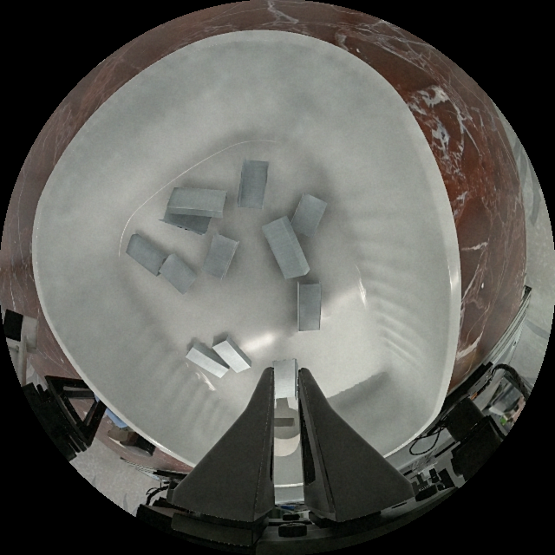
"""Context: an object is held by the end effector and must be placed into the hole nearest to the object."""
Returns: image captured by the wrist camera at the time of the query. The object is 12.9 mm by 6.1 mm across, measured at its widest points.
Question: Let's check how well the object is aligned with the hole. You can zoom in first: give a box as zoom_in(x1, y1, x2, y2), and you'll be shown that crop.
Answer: zoom_in(240, 340, 340, 440)
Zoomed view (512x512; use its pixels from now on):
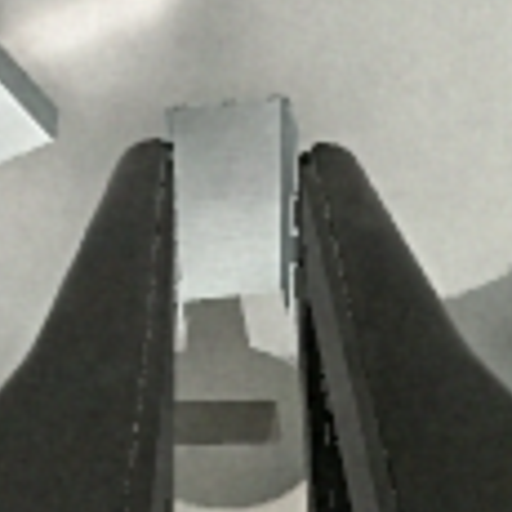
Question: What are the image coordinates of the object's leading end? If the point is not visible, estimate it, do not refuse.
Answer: (233, 311)
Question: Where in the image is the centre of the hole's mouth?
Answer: (223, 422)
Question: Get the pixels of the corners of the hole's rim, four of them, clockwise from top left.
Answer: (166, 400), (277, 399), (282, 442), (167, 444)
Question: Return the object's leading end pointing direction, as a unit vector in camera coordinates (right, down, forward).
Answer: [0.04, 0.98, 0.20]
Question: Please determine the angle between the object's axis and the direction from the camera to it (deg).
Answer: 42
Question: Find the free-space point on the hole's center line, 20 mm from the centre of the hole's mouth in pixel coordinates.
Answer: (237, 334)
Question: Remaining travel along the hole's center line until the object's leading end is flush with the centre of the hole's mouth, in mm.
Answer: 15.8 mm
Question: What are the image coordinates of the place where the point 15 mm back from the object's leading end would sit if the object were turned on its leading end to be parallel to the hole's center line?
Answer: (244, 230)
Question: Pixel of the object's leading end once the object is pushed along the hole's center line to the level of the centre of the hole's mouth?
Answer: (224, 380)
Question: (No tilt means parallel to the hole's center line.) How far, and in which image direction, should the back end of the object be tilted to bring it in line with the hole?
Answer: 6° to the right
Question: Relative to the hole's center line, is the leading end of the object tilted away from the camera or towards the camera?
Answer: Towards
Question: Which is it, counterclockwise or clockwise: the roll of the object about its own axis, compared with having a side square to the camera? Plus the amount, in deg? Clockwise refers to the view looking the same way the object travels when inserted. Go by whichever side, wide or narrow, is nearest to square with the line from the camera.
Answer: 7° counterclockwise
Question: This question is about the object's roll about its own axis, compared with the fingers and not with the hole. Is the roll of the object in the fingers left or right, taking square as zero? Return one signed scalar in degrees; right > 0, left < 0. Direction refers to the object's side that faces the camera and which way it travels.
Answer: 6
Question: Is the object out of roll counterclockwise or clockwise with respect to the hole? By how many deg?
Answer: 4° counterclockwise
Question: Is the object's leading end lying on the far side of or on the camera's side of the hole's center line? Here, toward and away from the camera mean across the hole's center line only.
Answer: Far side
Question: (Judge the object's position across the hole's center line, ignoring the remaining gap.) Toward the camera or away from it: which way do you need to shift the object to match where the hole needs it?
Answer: Toward
